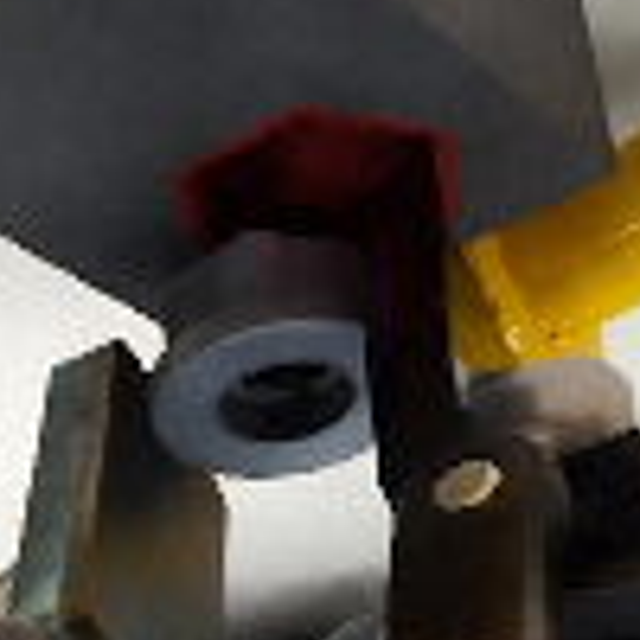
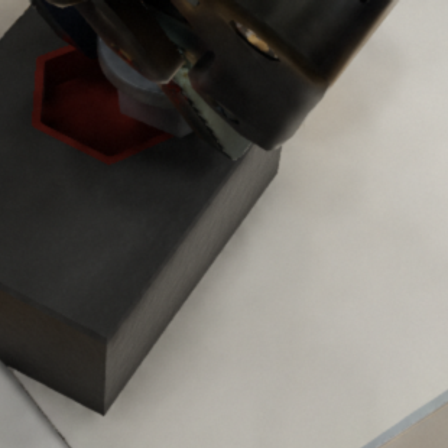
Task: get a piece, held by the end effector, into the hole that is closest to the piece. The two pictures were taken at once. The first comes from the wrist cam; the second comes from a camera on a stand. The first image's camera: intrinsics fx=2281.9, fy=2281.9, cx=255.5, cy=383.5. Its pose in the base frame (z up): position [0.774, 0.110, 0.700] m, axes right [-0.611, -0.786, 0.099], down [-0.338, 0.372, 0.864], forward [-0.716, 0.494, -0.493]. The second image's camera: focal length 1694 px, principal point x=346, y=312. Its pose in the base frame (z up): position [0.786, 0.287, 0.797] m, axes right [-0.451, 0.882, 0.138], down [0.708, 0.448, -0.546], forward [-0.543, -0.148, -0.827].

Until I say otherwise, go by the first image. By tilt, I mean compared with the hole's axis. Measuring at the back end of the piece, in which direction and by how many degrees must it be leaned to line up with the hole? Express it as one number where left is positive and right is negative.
+4°
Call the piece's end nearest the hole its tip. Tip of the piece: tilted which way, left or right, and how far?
4° to the left
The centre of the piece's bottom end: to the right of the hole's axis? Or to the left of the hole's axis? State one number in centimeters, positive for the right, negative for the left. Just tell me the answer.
-0.6
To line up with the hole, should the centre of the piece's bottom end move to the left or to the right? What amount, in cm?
Right, 0.6 cm
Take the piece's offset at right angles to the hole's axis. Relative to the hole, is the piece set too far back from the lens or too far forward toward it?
Too far back from the lens, 9 mm.
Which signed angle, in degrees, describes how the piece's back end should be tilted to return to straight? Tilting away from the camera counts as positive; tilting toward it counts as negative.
+5°
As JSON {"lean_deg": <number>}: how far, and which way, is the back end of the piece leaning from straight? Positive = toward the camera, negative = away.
{"lean_deg": 5}
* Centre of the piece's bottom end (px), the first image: x=264, y=298
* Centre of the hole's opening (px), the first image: x=317, y=199
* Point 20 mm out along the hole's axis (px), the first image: x=344, y=396
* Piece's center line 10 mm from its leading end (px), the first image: x=282, y=387
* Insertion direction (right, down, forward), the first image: [-0.10, -0.86, 0.49]
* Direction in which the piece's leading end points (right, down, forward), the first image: [-0.16, -0.80, 0.57]
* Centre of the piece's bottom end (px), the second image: x=180, y=87
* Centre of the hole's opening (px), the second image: x=112, y=94
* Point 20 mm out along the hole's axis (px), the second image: x=115, y=7
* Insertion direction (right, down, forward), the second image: [-0.14, 0.55, 0.83]
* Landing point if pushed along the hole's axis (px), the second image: x=178, y=103
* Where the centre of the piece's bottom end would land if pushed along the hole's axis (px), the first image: x=260, y=261
